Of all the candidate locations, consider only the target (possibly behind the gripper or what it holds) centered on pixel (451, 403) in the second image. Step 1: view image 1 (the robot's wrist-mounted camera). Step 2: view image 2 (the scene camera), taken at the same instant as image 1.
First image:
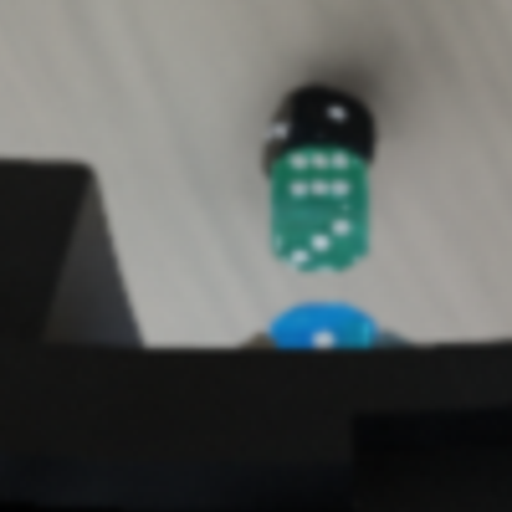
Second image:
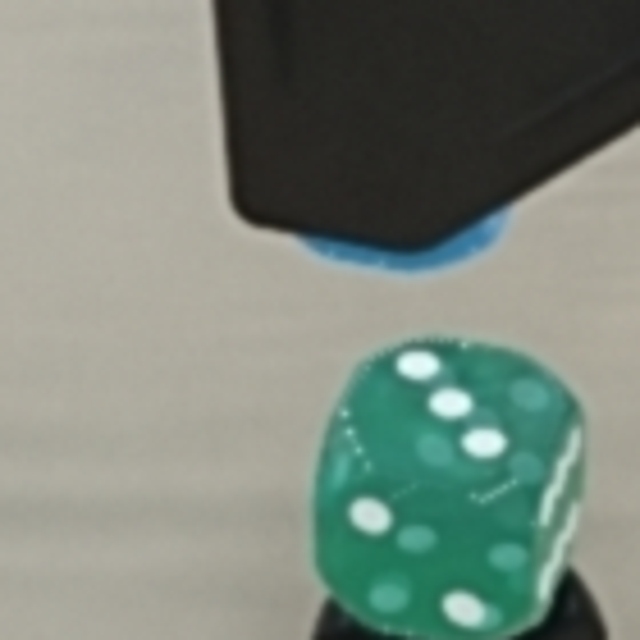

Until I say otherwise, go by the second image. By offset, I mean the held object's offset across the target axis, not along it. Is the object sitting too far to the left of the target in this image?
Yes
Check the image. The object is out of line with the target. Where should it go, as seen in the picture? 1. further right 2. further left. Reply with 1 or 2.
1
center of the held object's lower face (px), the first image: (322, 332)
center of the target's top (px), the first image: (320, 242)
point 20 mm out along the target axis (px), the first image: (324, 347)
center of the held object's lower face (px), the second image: (398, 204)
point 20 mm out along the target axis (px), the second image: (453, 143)
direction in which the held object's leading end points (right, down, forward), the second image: [-0.05, 0.74, 0.67]
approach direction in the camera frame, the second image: [-0.06, 0.74, 0.67]
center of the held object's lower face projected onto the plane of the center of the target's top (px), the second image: (398, 392)
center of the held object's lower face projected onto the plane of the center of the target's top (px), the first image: (320, 258)
